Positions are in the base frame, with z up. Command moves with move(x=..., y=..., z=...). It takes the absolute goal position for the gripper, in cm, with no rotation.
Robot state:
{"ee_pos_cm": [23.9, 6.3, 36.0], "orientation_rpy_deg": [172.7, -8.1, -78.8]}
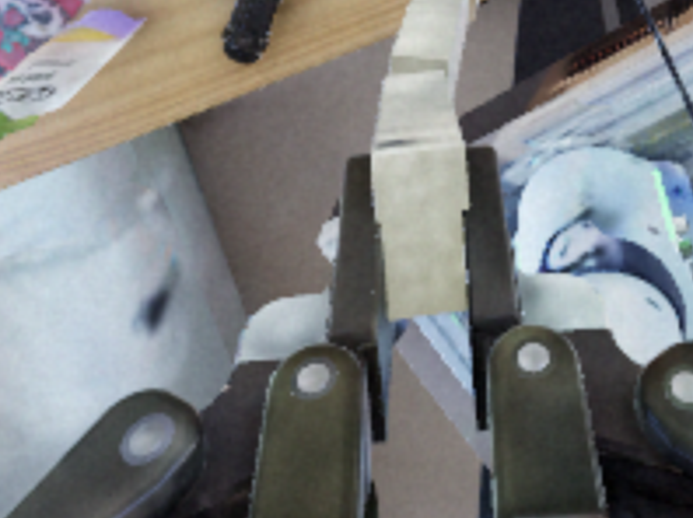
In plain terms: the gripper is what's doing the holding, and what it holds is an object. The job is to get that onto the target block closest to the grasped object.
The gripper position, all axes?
[23.9, 6.3, 36.0]
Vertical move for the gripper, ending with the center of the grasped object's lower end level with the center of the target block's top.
move(x=23.9, y=6.3, z=35.3)
